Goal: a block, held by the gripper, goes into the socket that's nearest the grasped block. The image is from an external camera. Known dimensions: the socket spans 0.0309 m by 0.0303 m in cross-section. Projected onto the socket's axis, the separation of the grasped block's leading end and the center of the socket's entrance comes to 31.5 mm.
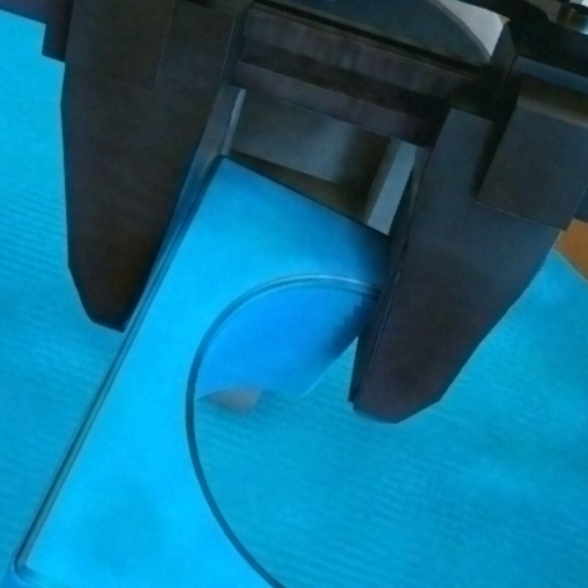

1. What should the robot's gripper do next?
Tilt the block's back end 3° right and 7° towards the camera, pivoting on its leading end. Turn it 9° counterclockwise, as seen from its back end. Move the block 1 mm right and 2 mm away from the camera. Then slide it straight in.
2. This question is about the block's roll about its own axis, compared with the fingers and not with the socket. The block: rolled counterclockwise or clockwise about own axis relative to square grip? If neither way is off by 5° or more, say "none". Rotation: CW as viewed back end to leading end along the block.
clockwise
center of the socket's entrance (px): (307, 154)
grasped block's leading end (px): (273, 254)
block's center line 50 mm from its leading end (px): (154, 574)
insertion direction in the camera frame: [0.20, -0.57, 0.80]
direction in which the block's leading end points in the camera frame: [0.27, -0.64, 0.72]
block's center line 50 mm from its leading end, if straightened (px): (183, 556)
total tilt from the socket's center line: 7°
